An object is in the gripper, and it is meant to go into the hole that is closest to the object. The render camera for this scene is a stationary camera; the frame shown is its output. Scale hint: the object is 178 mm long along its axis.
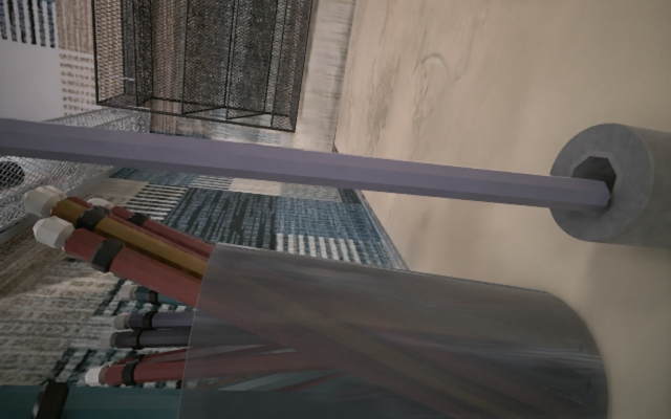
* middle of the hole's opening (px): x=590, y=182
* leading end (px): x=598, y=196
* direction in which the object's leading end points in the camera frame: [0.99, 0.09, 0.10]
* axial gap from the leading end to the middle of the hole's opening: 1.4 mm
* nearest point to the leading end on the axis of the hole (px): x=585, y=181
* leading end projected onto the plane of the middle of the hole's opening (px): x=603, y=197
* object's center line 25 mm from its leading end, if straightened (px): x=494, y=183
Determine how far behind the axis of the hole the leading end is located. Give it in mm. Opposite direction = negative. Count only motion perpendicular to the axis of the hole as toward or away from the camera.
-4.1
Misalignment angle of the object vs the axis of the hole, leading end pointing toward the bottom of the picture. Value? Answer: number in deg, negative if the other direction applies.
-1
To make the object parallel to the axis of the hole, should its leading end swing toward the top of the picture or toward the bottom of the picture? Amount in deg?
down, 1°
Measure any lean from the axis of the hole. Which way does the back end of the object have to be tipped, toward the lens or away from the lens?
Toward the lens
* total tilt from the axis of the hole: 5°
